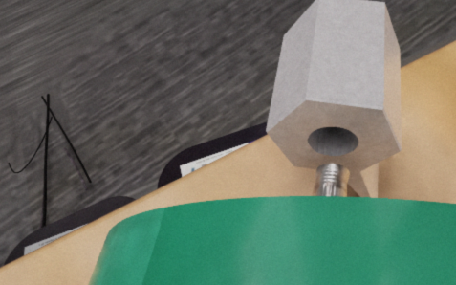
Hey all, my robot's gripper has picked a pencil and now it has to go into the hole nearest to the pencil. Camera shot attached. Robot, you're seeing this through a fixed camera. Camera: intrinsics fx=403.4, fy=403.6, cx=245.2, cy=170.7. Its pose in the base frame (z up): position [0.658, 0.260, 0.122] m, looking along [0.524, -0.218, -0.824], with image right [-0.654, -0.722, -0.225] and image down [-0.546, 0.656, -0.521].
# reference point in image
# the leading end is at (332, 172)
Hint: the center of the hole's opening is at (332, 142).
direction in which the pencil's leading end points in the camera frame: [0.19, -0.85, 0.49]
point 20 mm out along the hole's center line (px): (325, 215)
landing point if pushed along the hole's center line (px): (334, 146)
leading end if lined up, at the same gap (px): (330, 168)
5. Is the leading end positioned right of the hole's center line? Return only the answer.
yes
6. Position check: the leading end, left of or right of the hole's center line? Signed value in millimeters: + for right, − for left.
1
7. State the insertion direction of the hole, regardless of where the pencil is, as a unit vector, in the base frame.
[0.61, -0.79, 0.00]
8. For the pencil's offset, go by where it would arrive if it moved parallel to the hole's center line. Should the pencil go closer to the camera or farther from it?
Closer
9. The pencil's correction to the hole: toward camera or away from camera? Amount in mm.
Toward camera, 2 mm.
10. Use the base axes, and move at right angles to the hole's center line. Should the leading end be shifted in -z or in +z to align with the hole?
+z
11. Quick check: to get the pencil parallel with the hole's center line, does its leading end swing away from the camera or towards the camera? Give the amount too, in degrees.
0°
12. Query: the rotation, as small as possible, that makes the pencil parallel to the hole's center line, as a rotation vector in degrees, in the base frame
[0, 0, 1]
